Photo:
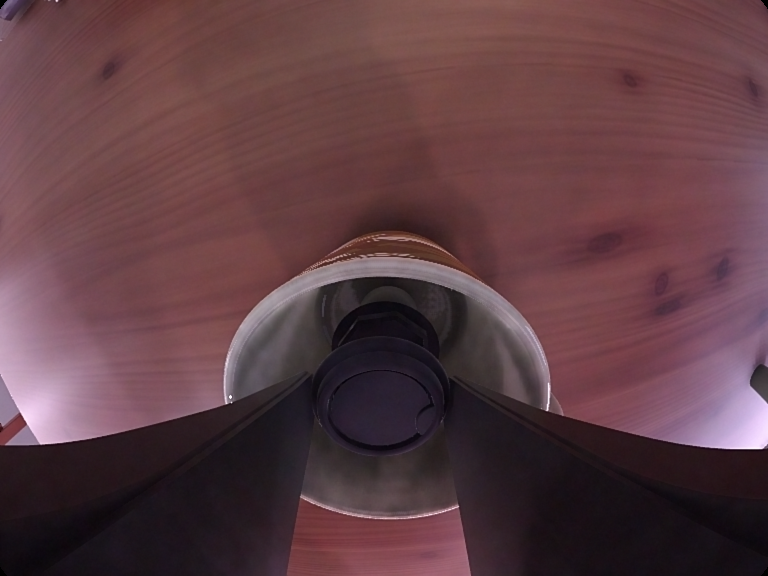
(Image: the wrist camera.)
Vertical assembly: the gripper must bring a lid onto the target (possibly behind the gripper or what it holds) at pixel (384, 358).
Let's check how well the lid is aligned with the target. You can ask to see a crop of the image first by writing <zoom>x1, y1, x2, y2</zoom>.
<zoom>270, 250, 470, 450</zoom>
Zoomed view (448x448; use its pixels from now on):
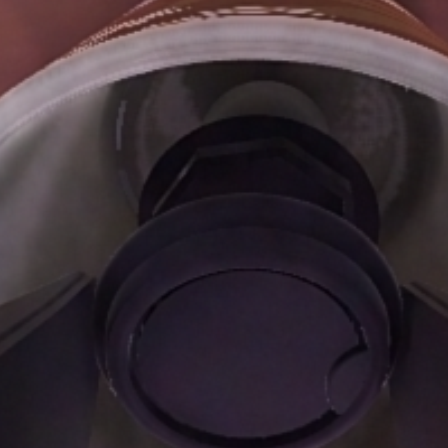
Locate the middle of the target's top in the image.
[256, 243]
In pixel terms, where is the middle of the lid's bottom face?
[247, 329]
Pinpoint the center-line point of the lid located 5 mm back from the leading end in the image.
[248, 356]
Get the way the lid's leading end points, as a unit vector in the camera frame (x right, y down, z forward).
[-0.03, -0.31, 0.95]
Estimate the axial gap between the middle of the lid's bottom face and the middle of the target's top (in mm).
21
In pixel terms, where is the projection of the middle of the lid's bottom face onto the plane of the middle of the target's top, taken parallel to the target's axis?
[254, 240]
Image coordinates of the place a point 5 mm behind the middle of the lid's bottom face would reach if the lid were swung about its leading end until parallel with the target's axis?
[244, 356]
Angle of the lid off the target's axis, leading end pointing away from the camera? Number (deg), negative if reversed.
0
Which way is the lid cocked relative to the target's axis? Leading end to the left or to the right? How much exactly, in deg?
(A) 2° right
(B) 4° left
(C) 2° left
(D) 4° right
B
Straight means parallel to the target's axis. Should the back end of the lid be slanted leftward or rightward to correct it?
It should be slanted leftward.
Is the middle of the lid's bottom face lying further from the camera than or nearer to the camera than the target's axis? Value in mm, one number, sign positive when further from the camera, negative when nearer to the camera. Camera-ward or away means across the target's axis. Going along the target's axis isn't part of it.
0
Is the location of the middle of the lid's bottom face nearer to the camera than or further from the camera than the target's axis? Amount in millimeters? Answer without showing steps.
0 mm
